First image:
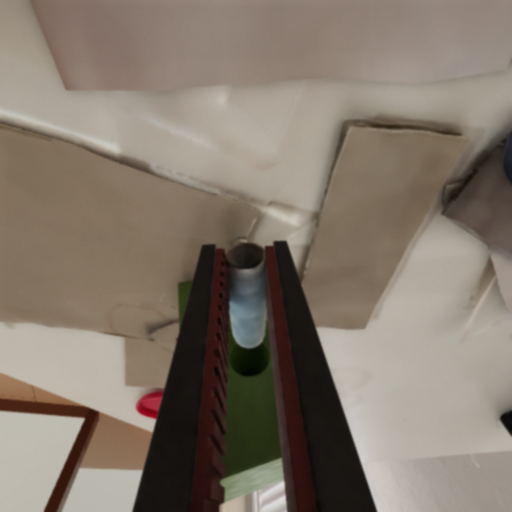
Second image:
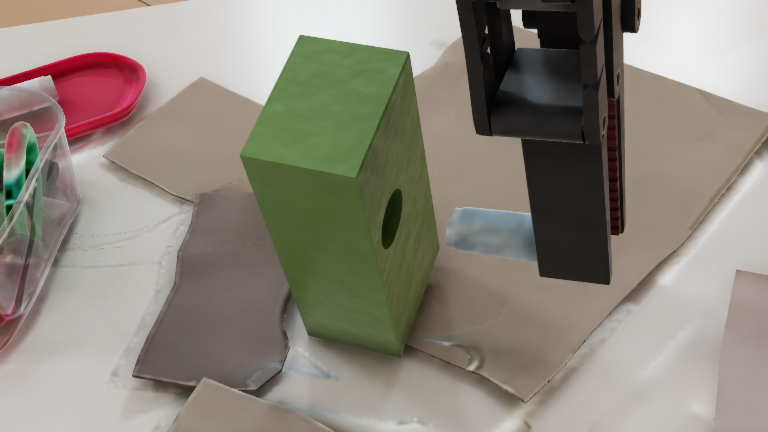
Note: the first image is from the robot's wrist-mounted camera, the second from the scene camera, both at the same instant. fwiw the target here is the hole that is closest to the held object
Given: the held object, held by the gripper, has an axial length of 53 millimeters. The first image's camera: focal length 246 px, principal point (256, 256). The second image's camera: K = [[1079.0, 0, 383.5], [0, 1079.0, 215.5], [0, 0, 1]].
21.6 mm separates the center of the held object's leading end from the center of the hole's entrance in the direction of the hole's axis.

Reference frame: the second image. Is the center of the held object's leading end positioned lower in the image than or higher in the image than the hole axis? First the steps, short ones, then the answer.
Leading end at (451, 227), hole at (392, 218)
Gap along the axis ≈ 21.6 mm
Pushed straight in, it lands at (391, 215)
Its miss has a component of 2.9 px up in the image
Scale that way ≈ 2.87 px/mm
Offset = 2.9 / 2.87 = 1.0 mm
Answer: higher

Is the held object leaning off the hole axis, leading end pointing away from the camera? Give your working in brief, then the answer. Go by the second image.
Leading end at (451, 227)
20 mm back along its center line: (507, 234)
If it were straight, that would be at (507, 239)
The difference has a component of 0.8 px towards the camera
At about 0.51 px/mm, that's 0.8 / 0.51 = 1.6 mm
Its back end leans asin(1.6 / 20) = 5° that way, so its leading end points away from the camera
Answer: yes

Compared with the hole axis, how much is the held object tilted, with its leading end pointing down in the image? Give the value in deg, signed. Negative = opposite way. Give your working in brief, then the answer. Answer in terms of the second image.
Leading end at (451, 227)
20 mm back along its center line: (507, 234)
If it were straight, that would be at (507, 239)
The difference has a component of 4.5 px up in the image
At about 2.97 px/mm, that's 4.5 / 2.97 = 1.5 mm
Its back end leans asin(1.5 / 20) = 4° that way, so its leading end points down in the image
Answer: 4

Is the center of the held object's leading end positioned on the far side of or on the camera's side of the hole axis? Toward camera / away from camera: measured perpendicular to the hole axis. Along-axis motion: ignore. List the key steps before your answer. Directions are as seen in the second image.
The second image: leading end at (451, 227), hole at (392, 218)
The first image: leading end at (249, 335), hole at (249, 357)
Let g be the gap along the axis, d the offset away from the second image's camera, and s the offset downward in the second image
s ≈ -1.0 mm
In the second image it looks 20.4 mm out along the axis: 0.96 g + 0.27 d = 20.4
In the first image it looks 0.2 mm across the axis (right is positive): -0.7 d + 0.72 s = 0.2
Solving: g = 21.6 mm, d = -1.3 mm
Answer: camera's side

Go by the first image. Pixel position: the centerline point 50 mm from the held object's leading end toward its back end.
(246, 262)

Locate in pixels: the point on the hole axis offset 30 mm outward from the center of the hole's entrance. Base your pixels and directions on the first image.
(248, 321)

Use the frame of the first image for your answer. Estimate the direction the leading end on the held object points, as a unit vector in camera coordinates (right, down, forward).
[0.00, 0.73, 0.68]

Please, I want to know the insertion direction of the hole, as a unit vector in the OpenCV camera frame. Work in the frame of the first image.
[0.01, 0.80, 0.59]

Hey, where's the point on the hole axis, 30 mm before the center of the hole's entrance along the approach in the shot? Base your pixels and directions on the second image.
(475, 235)

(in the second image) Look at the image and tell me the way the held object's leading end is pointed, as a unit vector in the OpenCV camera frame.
[-0.93, -0.11, 0.36]

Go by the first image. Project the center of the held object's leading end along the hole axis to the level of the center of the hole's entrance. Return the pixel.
(250, 360)

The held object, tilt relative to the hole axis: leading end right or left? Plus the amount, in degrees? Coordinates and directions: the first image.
0°
